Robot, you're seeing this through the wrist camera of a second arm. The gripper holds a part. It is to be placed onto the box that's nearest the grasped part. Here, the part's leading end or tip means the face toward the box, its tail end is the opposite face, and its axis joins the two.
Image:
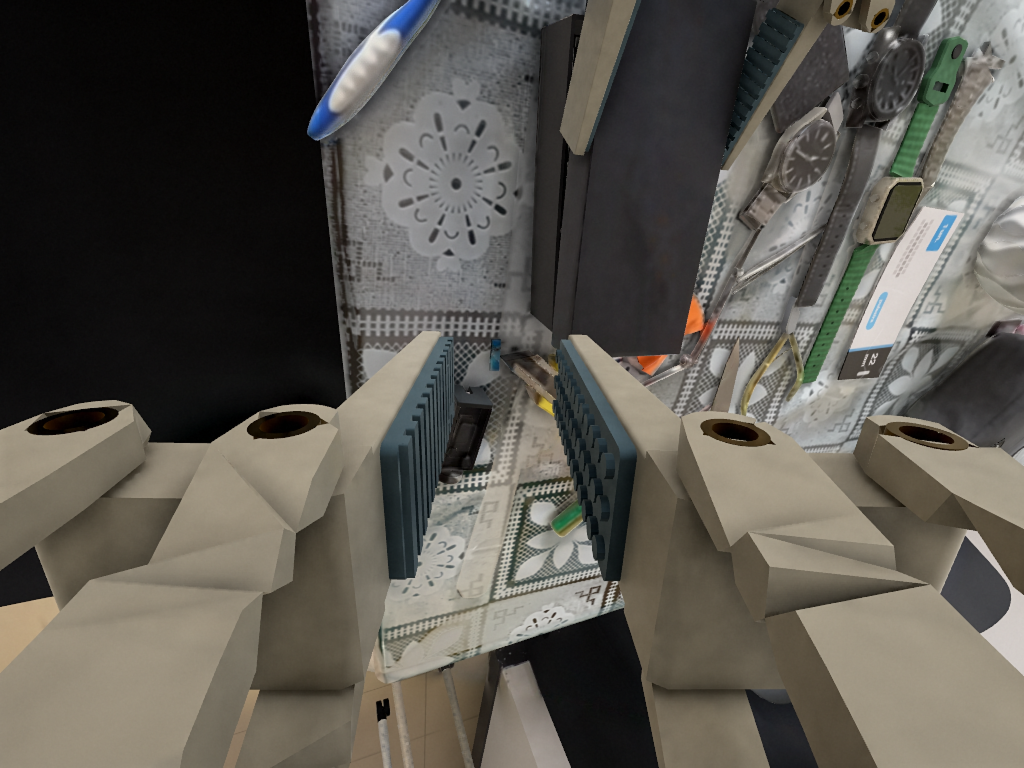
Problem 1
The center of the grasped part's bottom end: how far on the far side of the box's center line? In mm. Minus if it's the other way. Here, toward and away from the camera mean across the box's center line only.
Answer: -3.9

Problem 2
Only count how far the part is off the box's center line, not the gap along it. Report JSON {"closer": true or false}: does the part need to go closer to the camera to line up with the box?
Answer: {"closer": false}

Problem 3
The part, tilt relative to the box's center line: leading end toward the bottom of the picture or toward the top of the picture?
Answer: Down

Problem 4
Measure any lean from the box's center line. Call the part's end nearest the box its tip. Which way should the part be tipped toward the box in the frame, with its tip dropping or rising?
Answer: rising

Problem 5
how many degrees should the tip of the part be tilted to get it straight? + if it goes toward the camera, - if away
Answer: +4.2°

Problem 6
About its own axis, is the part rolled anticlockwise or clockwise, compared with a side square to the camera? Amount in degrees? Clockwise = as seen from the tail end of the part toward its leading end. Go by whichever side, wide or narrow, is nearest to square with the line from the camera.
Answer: Clockwise, 0.7 degrees

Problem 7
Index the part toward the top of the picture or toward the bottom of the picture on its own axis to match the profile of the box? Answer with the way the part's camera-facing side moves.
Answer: Down

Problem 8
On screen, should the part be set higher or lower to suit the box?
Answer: lower

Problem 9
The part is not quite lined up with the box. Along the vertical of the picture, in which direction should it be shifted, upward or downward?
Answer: Downward

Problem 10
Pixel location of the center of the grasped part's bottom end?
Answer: (627, 195)

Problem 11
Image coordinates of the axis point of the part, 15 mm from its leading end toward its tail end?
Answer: (644, 196)

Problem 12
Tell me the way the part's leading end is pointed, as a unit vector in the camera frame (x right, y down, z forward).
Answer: [-0.31, -0.39, 0.87]

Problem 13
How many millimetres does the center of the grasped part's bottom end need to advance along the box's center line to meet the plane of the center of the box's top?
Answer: 19.3 mm

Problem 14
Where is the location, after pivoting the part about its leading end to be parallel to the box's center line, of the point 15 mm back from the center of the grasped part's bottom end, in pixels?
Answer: (645, 199)

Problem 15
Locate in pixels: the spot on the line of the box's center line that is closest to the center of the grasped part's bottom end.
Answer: (632, 202)

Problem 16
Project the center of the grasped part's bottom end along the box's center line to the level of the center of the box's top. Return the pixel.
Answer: (606, 190)

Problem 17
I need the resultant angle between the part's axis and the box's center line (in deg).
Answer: 6.3 degrees
